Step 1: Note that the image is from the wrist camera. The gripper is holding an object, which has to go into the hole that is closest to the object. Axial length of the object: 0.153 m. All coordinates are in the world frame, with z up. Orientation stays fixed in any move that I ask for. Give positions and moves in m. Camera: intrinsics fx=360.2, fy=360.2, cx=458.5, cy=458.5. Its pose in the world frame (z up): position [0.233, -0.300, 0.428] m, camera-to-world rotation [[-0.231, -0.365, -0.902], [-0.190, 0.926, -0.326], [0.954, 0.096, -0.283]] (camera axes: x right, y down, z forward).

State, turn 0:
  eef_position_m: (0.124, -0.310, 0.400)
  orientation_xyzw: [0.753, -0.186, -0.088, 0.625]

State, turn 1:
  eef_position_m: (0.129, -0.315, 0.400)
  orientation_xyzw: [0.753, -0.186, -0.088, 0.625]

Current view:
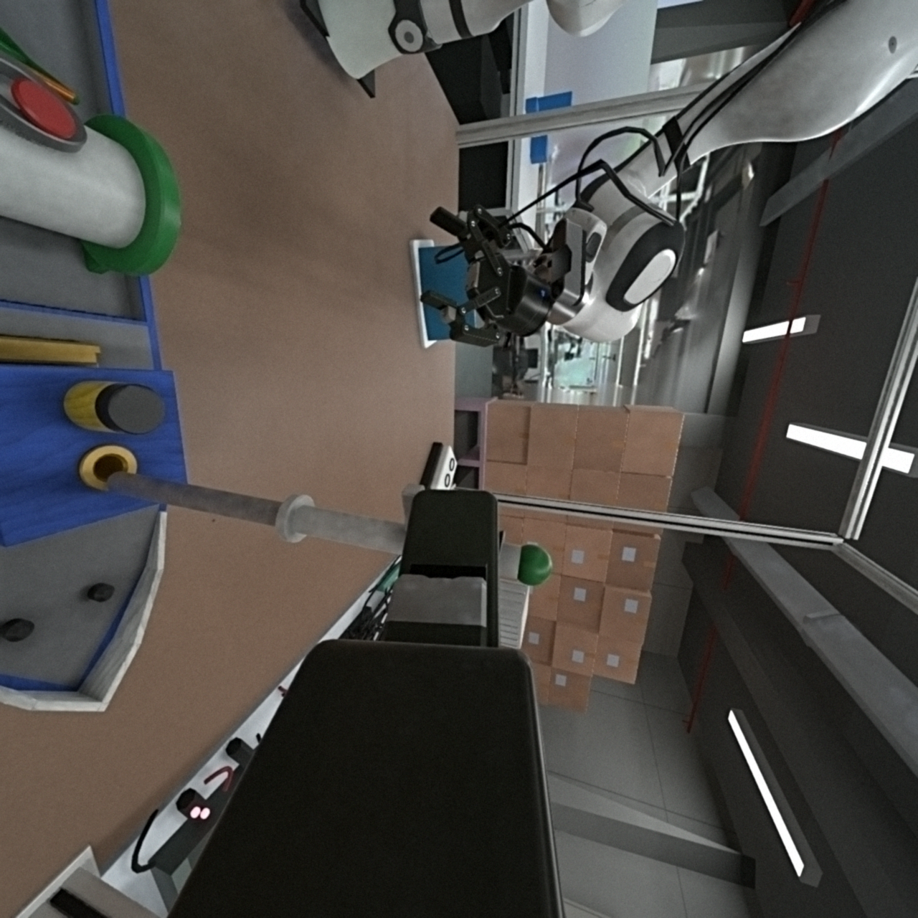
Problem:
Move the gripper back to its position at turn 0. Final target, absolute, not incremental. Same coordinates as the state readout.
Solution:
(0.124, -0.310, 0.400)

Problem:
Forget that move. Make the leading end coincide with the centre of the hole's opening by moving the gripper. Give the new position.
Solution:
(0.131, -0.319, 0.398)
